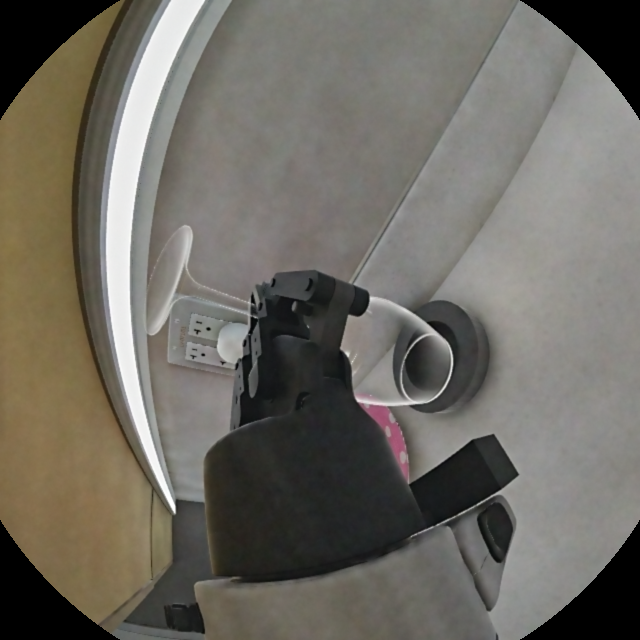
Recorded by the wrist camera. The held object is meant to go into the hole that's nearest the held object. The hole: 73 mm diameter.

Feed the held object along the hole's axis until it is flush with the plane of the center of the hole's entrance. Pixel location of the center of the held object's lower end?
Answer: [439, 370]
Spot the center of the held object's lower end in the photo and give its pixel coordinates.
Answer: [424, 368]
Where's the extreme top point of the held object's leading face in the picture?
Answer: [433, 333]
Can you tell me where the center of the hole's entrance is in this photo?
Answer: [429, 355]
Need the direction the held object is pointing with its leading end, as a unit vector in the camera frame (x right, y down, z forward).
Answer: [0.89, 0.32, 0.33]
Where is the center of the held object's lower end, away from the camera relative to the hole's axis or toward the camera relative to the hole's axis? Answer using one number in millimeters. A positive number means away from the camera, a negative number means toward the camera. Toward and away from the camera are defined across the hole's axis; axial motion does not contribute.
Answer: -17
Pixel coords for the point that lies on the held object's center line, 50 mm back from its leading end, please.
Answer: [383, 354]
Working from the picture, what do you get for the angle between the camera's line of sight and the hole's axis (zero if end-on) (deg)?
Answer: 41 degrees
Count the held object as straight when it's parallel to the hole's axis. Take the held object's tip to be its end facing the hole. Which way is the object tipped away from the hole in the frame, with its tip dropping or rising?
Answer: dropping
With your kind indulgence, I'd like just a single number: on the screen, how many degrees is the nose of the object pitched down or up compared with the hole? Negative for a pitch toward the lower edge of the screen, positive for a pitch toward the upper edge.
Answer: -6°
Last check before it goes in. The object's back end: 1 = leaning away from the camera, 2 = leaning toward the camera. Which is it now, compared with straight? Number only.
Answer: 1
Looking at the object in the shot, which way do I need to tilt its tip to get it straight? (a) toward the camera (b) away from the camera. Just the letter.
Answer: b
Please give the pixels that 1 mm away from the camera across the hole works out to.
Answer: 0.7
